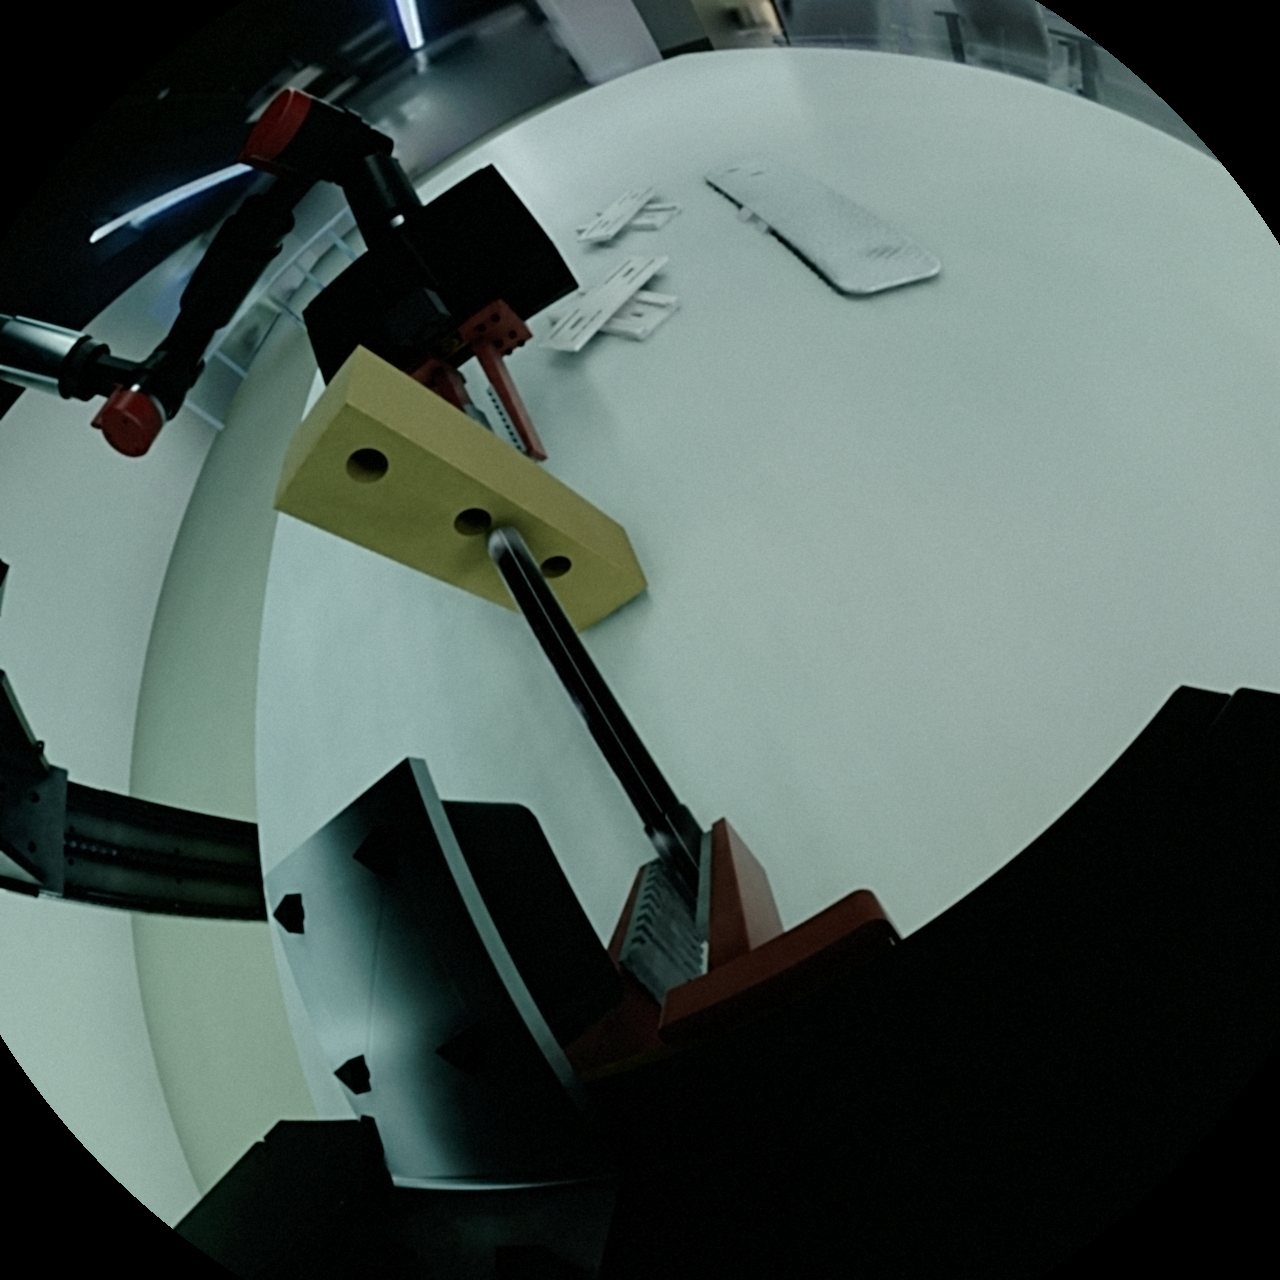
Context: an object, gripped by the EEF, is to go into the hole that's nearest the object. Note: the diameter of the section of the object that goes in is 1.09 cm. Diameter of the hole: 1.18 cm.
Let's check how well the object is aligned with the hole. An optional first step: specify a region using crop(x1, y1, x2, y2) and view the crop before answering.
crop(440, 480, 590, 630)
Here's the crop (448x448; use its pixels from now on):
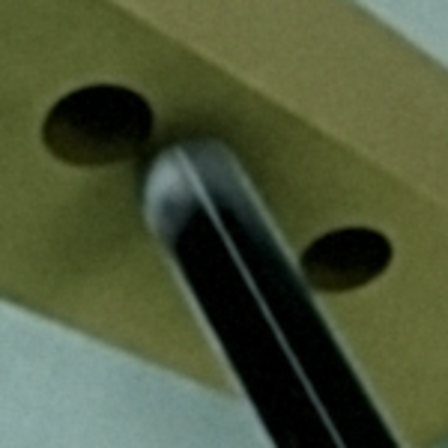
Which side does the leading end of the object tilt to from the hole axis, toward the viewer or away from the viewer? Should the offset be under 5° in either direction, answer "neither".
neither
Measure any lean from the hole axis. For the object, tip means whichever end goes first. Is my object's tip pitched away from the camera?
No.
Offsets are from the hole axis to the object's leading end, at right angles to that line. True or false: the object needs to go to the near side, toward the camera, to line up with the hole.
True
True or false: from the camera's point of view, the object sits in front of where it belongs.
False
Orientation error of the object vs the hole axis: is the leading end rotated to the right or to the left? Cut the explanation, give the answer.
Left
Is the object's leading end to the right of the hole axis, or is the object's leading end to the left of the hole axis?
Right
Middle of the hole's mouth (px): [97, 127]
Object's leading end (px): [180, 169]
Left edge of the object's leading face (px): [133, 188]
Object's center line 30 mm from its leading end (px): [300, 385]
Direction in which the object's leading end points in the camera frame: [-0.51, -0.78, 0.35]
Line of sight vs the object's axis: 52°
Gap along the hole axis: 3.6 mm
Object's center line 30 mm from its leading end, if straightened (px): [230, 396]
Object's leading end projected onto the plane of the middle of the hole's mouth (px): [175, 146]
